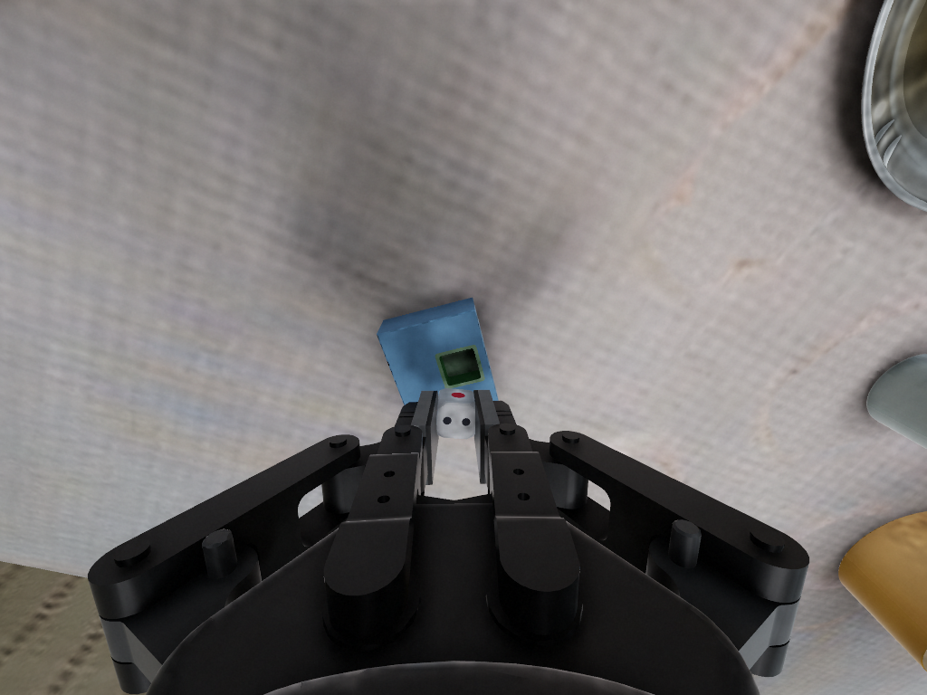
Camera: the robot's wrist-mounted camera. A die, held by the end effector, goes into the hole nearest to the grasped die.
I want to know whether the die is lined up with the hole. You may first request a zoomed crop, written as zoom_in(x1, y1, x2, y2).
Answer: zoom_in(400, 320, 520, 440)
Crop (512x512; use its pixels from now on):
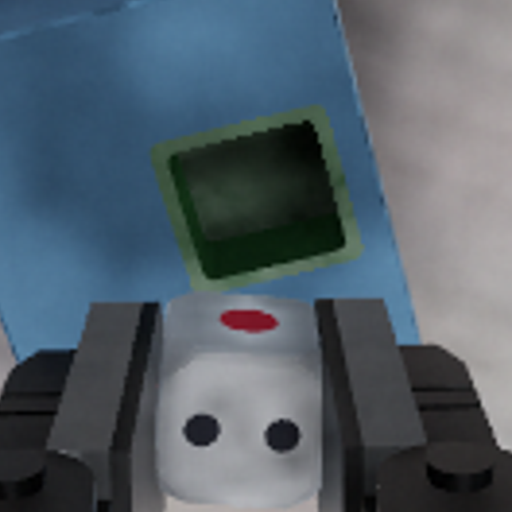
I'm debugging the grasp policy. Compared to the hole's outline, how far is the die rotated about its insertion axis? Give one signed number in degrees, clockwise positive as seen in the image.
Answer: 20°
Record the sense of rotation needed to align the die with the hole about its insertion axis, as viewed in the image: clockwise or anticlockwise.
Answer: anticlockwise
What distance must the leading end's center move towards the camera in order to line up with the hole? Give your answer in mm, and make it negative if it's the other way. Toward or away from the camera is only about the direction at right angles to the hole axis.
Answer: 8
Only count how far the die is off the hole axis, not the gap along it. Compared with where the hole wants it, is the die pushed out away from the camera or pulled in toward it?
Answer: Pushed out
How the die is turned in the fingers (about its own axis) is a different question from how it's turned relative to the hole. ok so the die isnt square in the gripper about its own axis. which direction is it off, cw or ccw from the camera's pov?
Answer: cw
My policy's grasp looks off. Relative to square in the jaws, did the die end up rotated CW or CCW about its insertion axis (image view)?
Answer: CW
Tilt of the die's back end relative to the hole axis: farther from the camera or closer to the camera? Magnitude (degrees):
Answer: 10° closer
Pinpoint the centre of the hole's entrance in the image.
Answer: (258, 202)
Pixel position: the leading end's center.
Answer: (240, 365)
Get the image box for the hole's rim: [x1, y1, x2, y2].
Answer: [164, 118, 348, 282]
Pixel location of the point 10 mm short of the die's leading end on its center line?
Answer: (241, 408)
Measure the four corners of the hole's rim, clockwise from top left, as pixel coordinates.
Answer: (164, 155), (313, 118), (348, 248), (205, 282)
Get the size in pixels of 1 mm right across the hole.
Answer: 8.8
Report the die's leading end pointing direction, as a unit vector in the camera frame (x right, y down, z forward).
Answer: [-0.03, -0.26, 0.96]
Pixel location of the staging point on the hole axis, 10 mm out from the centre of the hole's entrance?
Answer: (260, 246)
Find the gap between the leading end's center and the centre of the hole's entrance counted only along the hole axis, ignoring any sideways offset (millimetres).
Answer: 21
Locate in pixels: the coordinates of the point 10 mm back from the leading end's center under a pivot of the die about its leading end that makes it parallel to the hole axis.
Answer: (241, 423)
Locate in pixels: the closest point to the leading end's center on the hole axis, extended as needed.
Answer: (263, 301)
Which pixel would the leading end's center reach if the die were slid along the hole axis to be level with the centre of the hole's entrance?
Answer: (237, 261)
